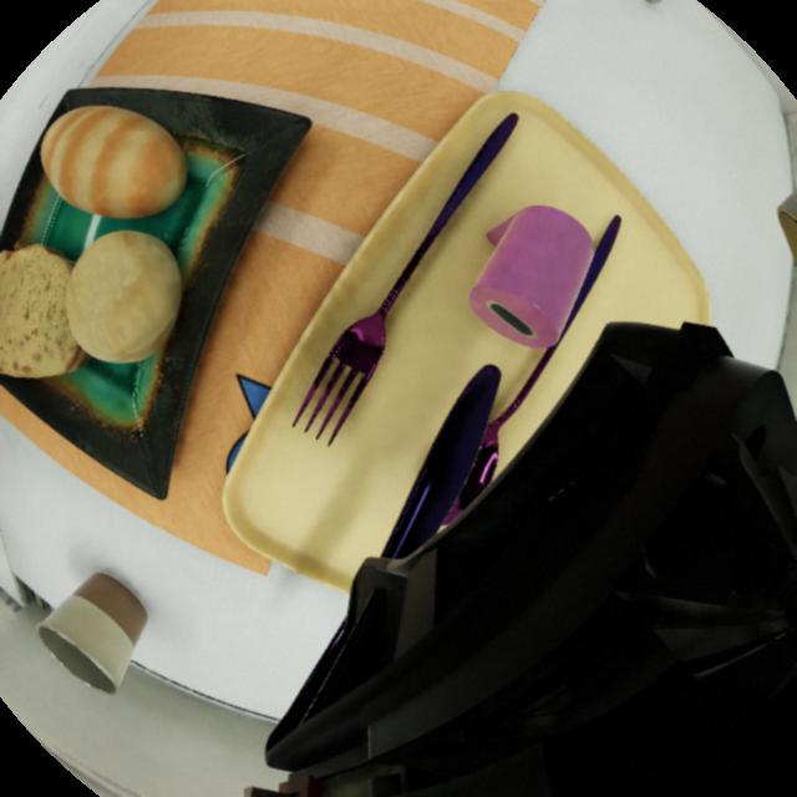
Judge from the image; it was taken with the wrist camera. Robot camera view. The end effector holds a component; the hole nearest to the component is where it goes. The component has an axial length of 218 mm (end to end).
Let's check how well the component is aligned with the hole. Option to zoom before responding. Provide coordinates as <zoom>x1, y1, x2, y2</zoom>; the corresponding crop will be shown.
<zoom>360, 220, 670, 530</zoom>
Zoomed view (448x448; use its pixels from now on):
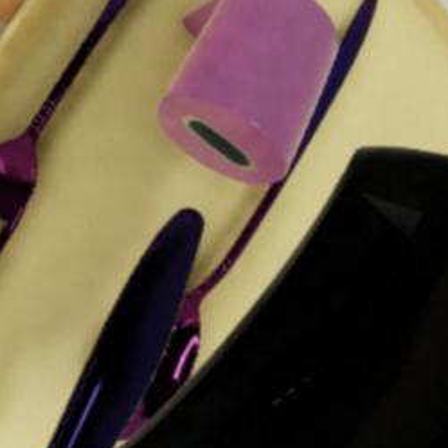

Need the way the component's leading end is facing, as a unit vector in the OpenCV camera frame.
[0.44, -0.89, 0.07]

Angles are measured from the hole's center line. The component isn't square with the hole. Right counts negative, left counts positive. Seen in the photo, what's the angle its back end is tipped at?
-5°

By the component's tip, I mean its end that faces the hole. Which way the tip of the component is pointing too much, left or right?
It points too much to the left.

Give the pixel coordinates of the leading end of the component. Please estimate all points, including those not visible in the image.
(195, 209)

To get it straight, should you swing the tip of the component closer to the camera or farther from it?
farther

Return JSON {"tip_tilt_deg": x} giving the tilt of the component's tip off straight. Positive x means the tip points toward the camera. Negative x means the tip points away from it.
{"tip_tilt_deg": 2}

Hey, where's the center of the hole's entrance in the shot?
(219, 144)

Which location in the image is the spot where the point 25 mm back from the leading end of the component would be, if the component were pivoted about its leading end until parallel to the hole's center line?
(148, 294)

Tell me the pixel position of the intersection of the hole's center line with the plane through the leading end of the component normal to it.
(191, 197)

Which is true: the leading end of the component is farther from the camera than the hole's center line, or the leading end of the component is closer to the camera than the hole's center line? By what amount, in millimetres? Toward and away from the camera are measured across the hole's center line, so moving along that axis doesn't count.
6.8 mm farther

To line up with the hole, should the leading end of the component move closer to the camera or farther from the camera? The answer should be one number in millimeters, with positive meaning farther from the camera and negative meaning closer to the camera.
-6.8

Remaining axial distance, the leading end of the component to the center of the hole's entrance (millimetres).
16.5 mm

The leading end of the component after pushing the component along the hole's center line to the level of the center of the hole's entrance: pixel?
(222, 157)
